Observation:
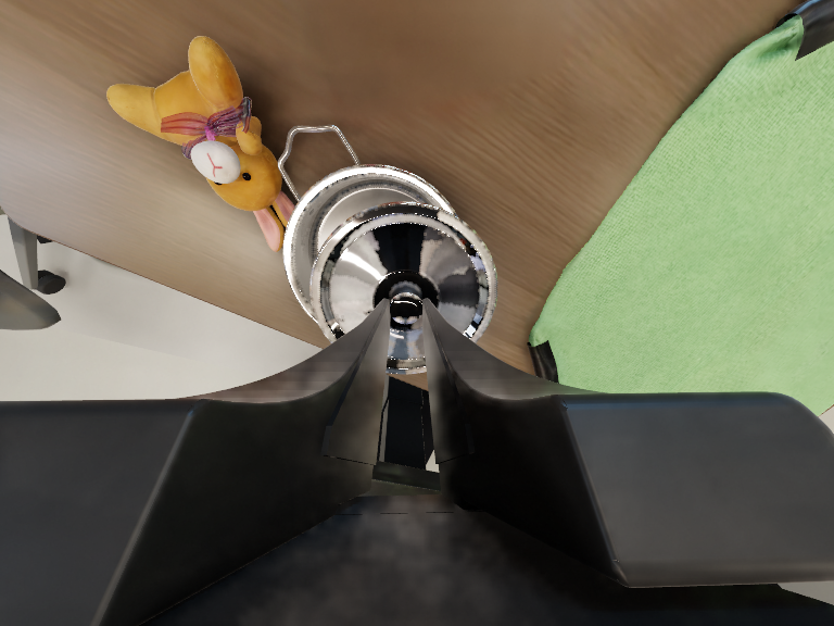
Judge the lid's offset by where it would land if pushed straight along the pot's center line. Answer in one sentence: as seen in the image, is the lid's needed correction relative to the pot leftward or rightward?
Its needed correction is leftward.
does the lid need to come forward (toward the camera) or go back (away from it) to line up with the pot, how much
forward, 12 mm
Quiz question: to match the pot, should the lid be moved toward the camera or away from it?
Toward it
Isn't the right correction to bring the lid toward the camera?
Yes
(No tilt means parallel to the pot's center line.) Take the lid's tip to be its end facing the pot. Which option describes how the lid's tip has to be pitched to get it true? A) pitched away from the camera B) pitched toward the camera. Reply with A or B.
A
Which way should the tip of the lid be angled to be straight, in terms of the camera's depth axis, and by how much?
Away from the camera, 4°
